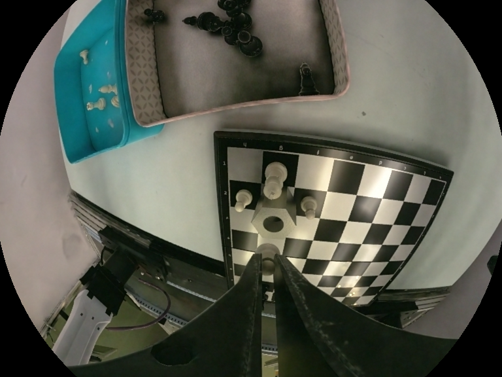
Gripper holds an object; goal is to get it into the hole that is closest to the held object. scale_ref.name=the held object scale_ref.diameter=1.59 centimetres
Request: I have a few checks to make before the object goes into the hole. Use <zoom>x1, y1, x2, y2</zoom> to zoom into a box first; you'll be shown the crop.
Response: <zoom>210, 160, 350, 300</zoom>
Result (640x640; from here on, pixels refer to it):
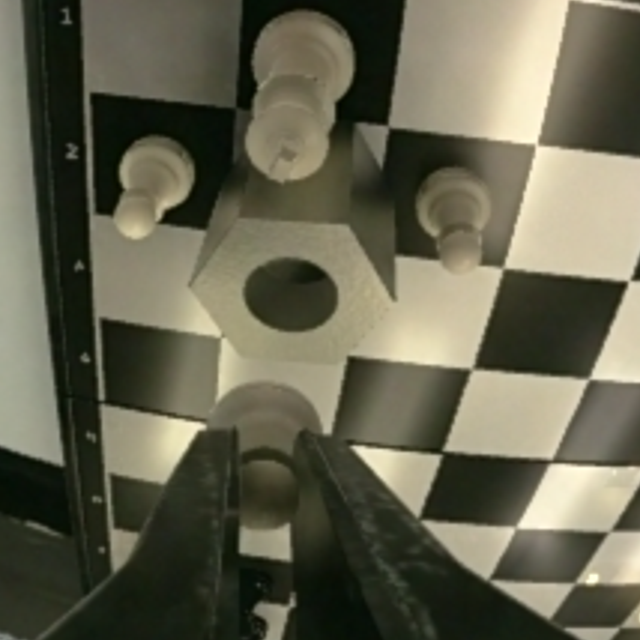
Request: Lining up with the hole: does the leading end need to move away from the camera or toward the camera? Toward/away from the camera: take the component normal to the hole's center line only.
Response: away
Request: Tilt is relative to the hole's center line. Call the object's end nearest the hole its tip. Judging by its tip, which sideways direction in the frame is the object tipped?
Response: Left
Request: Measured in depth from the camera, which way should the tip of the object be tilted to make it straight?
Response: Toward the camera
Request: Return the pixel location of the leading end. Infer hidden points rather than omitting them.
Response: (263, 433)
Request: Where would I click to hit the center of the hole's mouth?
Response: (290, 296)
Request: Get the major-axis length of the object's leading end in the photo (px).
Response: 117 px
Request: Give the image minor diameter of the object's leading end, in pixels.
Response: 106 px
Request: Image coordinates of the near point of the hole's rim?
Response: (297, 258)
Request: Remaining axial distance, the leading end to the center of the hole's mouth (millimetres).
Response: 36.6 mm
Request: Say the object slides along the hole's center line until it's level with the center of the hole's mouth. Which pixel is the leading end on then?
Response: (291, 274)
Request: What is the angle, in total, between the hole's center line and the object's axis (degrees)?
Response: 28°
